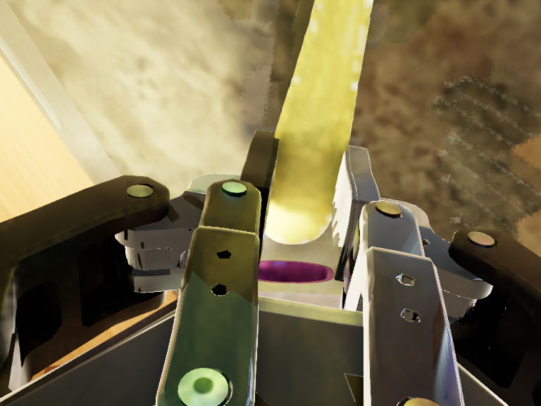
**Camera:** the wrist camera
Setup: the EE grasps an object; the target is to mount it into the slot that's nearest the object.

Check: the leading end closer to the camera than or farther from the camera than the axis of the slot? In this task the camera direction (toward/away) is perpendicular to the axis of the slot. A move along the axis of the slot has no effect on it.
Farther
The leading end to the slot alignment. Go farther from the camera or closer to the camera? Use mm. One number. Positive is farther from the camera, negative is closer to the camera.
-3.3
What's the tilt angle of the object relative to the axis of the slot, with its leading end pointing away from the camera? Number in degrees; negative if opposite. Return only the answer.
+1
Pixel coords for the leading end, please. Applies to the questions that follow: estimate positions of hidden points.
(289, 242)
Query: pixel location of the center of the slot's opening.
(285, 271)
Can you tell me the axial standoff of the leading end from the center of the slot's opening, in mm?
10.0 mm
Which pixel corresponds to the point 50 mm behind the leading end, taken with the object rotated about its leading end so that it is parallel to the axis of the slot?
(302, 105)
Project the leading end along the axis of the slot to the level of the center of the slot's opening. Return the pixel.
(287, 264)
